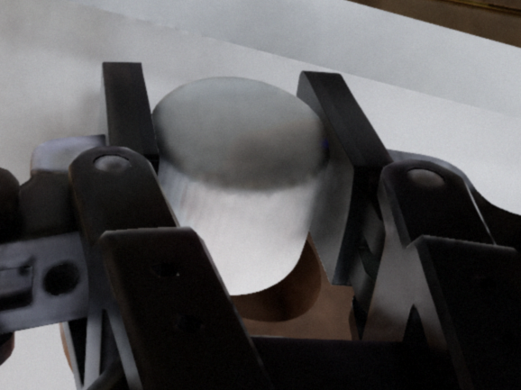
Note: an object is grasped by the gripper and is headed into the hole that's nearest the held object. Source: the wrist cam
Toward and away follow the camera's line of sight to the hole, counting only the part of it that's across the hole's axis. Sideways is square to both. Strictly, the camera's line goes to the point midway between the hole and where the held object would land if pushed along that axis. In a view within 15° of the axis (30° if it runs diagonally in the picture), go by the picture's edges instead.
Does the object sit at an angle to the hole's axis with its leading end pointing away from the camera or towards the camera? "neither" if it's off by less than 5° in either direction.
away

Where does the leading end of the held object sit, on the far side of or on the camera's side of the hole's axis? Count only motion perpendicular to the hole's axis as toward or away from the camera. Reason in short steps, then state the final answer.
Leading end at [216, 226], hole at [240, 248]
Gap along the axis ≈ 4.5 mm
Pushed straight in, it lands at [206, 243]
Its miss has a component of 12.3 px towards the camera
Scale that way ≈ 3.53 px/mm
Offset = 12.3 / 3.53 = 3.5 mm
Final answer: camera's side

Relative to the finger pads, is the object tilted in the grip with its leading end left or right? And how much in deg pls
0°

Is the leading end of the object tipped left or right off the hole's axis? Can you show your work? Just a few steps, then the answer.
Leading end at [216, 226]
20 mm back along its center line: [232, 142]
If it were straight, that would be at [259, 145]
The difference has a component of 25.6 px left
At about 6.13 px/mm, that's 25.6 / 6.13 = 4.2 mm
Its rear end leans asin(4.2 / 20) = 12° that way, so its leading end points right
Final answer: right
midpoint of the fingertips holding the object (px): [213, 117]
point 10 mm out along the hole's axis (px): [261, 210]
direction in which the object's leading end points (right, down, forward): [-0.03, 0.80, 0.60]
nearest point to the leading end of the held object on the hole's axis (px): [249, 231]
